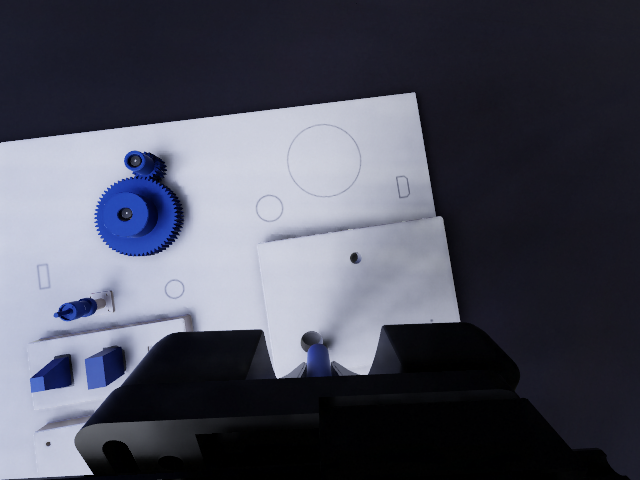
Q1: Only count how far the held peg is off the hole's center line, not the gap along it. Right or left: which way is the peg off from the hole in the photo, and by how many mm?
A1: Right, 4 mm
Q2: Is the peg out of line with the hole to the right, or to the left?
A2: right
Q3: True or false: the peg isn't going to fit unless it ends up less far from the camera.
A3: True
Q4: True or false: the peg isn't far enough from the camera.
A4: False
